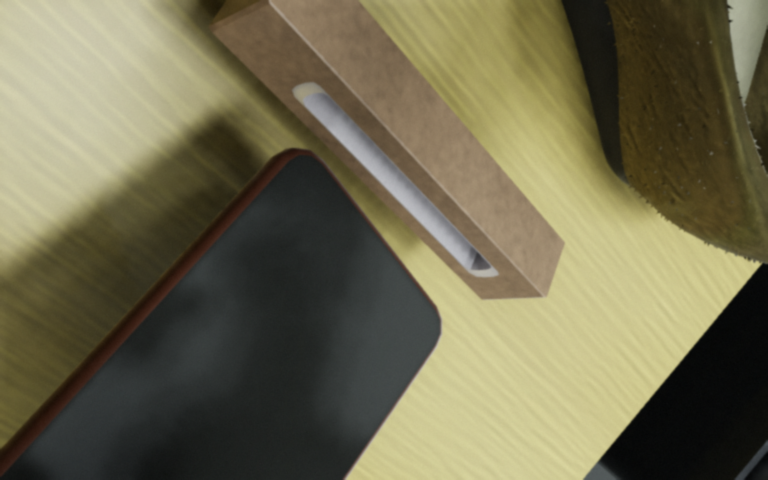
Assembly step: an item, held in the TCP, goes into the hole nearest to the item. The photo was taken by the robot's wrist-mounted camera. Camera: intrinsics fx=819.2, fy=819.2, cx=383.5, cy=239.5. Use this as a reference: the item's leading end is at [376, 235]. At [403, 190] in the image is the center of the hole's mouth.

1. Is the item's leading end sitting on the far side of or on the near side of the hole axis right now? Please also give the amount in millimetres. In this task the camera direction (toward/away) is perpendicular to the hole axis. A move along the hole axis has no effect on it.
14.0 mm to the far side
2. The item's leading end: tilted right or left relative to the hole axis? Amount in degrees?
12° right
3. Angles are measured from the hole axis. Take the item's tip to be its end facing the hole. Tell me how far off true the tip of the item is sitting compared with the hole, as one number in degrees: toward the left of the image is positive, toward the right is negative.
-12°
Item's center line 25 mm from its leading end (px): [323, 302]
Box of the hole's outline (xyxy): [298, 90, 494, 270]
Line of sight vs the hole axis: 59°
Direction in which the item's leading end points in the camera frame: [0.55, -0.71, 0.44]
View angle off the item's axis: 64°
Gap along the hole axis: 8.5 mm
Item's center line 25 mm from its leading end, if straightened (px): [340, 312]
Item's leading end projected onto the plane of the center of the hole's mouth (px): [387, 211]
